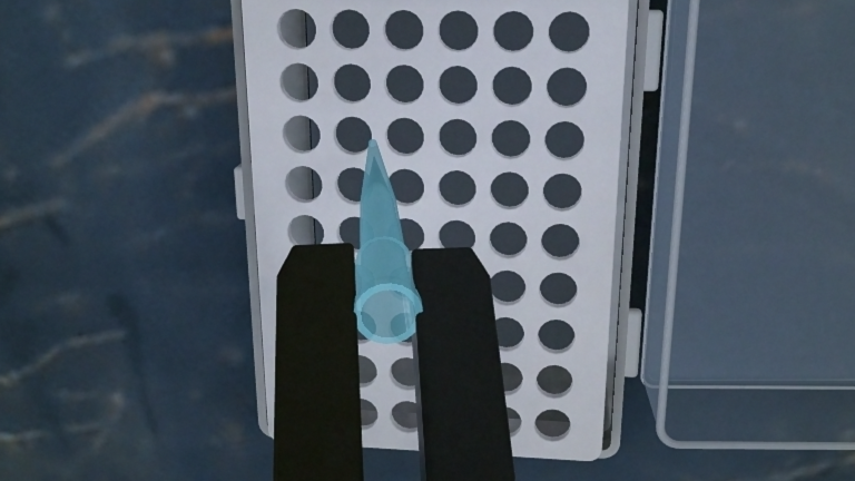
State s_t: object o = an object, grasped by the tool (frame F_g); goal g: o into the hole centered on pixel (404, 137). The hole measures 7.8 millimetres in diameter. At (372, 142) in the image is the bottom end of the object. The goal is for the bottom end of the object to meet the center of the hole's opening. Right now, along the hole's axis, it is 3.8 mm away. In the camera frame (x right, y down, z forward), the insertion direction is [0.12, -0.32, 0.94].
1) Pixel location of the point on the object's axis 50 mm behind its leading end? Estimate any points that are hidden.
(382, 251)
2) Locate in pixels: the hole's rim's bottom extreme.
(404, 156)
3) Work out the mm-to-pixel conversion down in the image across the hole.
4.9
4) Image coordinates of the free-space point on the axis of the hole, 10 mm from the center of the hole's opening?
(397, 148)
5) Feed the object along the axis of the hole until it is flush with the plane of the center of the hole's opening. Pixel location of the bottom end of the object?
(376, 138)
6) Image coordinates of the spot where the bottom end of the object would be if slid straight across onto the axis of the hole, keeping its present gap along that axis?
(401, 141)
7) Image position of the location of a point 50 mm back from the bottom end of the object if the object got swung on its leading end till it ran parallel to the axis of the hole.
(314, 219)
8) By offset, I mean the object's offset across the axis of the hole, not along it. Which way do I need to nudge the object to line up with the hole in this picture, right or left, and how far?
Right, 6 mm
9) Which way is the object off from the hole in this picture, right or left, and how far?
Left, 6 mm
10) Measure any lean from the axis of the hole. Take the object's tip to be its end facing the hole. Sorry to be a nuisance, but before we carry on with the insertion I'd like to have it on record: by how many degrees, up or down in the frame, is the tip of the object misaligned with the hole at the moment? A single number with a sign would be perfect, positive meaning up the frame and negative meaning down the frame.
+6°
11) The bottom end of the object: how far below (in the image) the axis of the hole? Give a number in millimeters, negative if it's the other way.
0
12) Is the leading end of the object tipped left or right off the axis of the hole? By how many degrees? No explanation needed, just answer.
Left, 12°
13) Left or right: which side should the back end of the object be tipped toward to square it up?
Left
